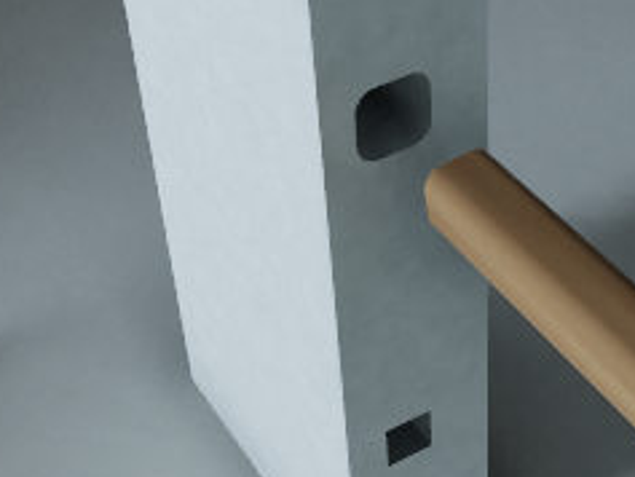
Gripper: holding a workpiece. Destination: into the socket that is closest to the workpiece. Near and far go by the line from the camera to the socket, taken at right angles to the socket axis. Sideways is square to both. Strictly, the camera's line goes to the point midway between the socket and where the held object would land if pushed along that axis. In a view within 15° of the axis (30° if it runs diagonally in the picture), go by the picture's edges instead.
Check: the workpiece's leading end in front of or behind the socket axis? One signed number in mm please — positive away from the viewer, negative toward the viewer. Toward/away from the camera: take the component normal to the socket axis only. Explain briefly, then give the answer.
Leading end at [454, 183], socket at [393, 117]
Gap along the axis ≈ 7.1 mm
Pushed straight in, it lands at [410, 143]
Its miss has a component of 29.5 px away from the viewer
Scale that way ≈ 7.66 px/mm
Offset = 29.5 / 7.66 = 3.9 mm
Answer: +3.9

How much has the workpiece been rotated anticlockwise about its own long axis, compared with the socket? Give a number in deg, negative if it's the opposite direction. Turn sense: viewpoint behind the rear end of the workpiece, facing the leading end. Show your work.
Across its leading end, its midline runs from [421, 200] to [486, 166]
Matched to the socket, that would run from [421, 197] to [486, 169]
So it's rolled about 6° anticlockwise
Answer: +6

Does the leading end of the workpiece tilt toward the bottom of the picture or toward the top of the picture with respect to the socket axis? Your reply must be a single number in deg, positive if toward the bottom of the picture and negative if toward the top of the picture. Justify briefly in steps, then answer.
Leading end at [454, 183]
10 mm back along its center line: [521, 246]
If it were straight, that would be at [522, 245]
The difference has a component of 1.8 px toward the bottom of the picture
At about 12.15 px/mm, that's 1.8 / 12.15 = 0.1 mm
Its rear end leans asin(0.1 / 10) = 1° that way, so its leading end points toward the top of the picture
Answer: -1

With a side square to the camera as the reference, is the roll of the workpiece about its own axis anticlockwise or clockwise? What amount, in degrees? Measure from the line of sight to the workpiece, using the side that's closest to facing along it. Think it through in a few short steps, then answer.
Across its leading end, its midline runs from [421, 200] to [486, 166]
Square to the camera, that would run from [427, 211] to [481, 155]
So it's rolled about 28° clockwise
Answer: 28° clockwise
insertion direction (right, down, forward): [-0.47, -0.51, 0.72]
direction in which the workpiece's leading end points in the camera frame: [-0.45, -0.52, 0.72]
